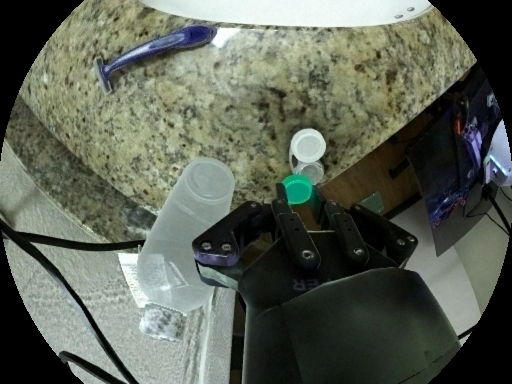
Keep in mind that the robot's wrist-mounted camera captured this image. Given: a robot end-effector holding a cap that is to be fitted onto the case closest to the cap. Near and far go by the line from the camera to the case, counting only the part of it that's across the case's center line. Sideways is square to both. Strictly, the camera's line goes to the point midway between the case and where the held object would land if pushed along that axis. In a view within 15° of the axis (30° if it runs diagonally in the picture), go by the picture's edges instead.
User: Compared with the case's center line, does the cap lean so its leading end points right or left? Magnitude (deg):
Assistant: right, 1°
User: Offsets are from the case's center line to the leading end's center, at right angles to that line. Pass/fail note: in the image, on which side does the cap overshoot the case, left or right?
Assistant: Left
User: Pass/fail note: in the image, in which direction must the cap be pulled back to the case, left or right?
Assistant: Right
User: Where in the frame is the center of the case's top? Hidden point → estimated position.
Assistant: (310, 175)
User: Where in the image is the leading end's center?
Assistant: (296, 187)
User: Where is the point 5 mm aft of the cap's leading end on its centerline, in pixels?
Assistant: (296, 190)
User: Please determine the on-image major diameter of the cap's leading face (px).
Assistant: 32 px
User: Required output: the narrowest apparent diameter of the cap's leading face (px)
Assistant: 24 px
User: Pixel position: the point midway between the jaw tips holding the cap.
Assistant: (295, 192)
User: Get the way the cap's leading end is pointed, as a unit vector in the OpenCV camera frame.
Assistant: [0.04, -0.66, 0.75]
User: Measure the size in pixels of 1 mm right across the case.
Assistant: 1.0
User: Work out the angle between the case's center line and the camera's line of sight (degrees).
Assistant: 38°
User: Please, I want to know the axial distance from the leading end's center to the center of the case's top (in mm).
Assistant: 9.2 mm
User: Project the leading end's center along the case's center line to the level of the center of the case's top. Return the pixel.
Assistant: (294, 181)
